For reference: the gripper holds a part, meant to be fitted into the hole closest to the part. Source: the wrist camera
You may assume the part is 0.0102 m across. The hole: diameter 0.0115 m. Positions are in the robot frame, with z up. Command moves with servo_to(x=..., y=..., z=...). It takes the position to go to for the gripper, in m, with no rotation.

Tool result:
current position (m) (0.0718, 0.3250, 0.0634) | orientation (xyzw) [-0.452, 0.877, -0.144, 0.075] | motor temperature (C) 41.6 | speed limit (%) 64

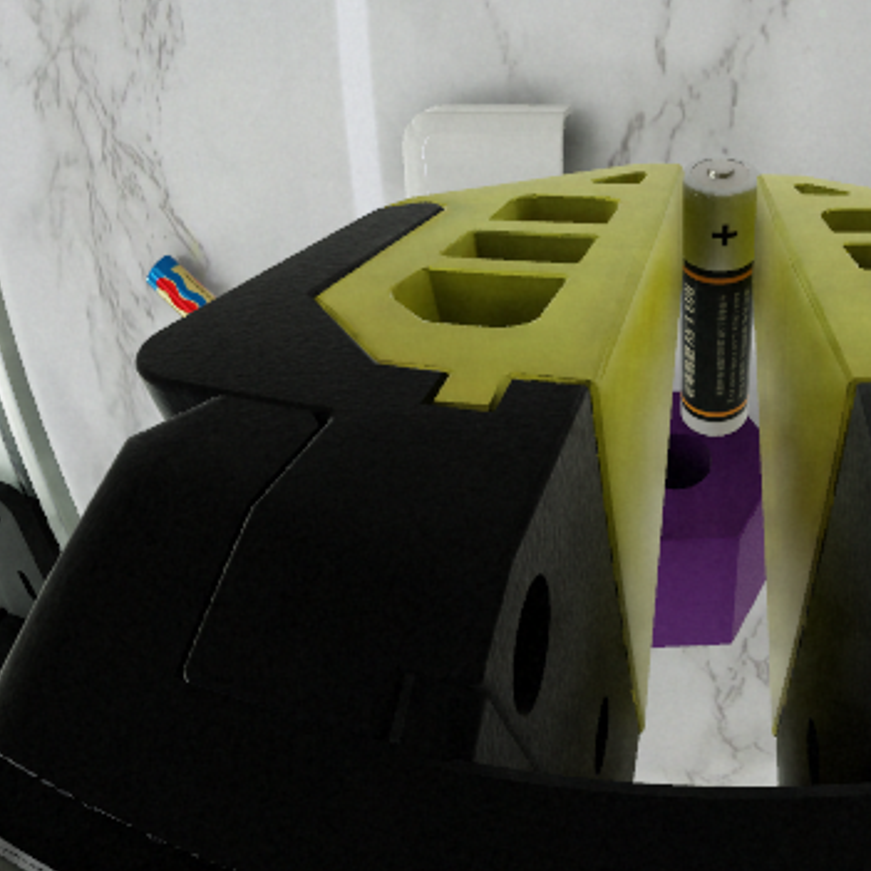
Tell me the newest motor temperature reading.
41.6 C
